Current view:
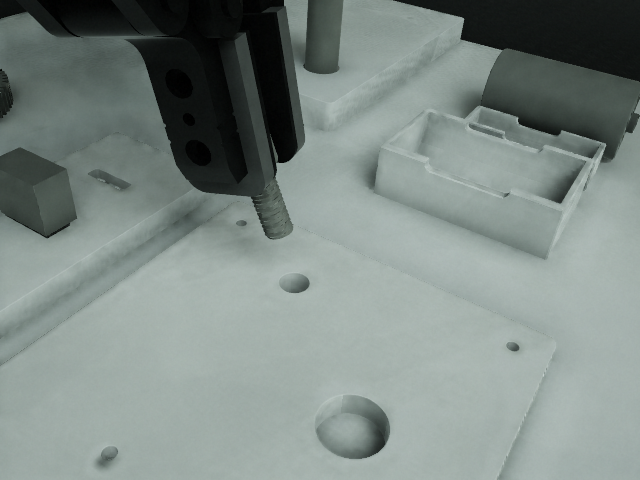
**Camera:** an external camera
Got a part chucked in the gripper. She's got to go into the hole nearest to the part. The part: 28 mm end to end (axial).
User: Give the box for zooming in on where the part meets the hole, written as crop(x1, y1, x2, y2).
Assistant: crop(200, 150, 380, 330)
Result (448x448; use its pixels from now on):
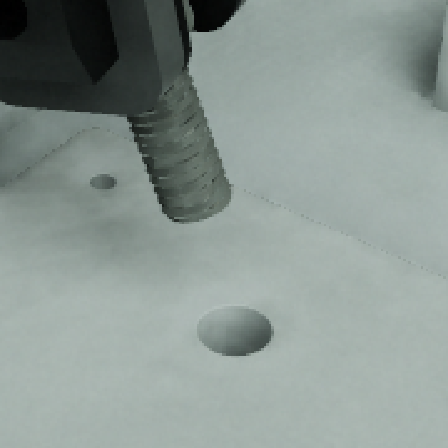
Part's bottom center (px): (198, 203)
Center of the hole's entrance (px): (234, 329)
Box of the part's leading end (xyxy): [163, 184, 232, 224]
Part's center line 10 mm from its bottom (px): (169, 124)
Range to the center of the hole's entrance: 17.7 cm
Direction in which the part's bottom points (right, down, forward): [0.28, 0.83, 0.49]
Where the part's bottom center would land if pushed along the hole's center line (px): (194, 319)
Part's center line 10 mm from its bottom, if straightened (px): (200, 127)

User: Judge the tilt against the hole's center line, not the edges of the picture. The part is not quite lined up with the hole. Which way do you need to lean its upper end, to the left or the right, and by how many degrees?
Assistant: To the right, 19.5°

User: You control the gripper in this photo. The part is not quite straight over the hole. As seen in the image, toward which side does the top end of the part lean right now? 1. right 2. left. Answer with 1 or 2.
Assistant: 2

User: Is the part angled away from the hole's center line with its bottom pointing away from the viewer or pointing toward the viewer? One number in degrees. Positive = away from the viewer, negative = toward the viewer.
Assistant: -7.6

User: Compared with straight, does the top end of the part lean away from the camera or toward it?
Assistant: away
